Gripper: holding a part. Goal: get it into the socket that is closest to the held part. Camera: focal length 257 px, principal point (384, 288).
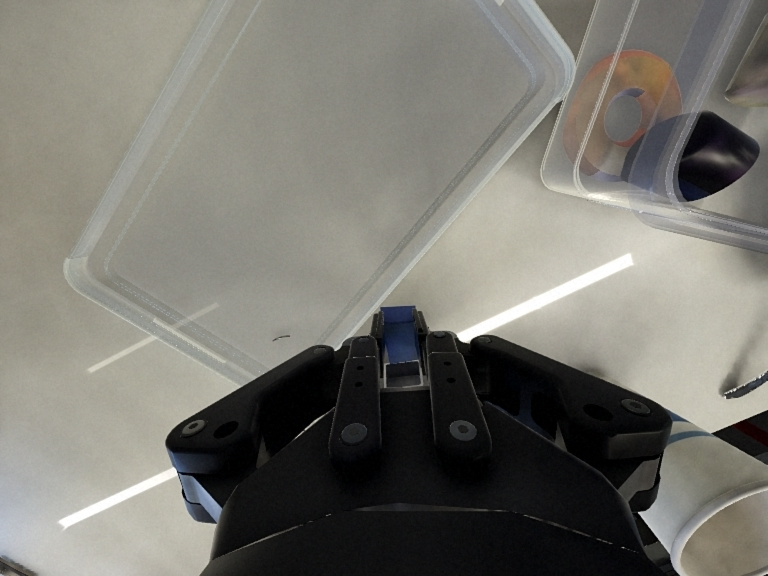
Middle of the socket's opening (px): (403, 373)
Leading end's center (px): (403, 352)
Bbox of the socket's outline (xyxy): [385, 361, 420, 387]
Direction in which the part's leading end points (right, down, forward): [0.13, 0.95, 0.28]
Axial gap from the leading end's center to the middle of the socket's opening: 19.4 mm
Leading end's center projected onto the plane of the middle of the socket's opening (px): (406, 377)
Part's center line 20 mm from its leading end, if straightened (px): (400, 325)
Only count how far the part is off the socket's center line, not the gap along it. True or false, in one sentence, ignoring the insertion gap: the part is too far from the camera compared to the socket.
False, it is not too far from the camera.
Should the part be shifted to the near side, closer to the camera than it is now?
No
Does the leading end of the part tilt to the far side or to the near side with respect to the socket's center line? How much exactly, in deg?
0°
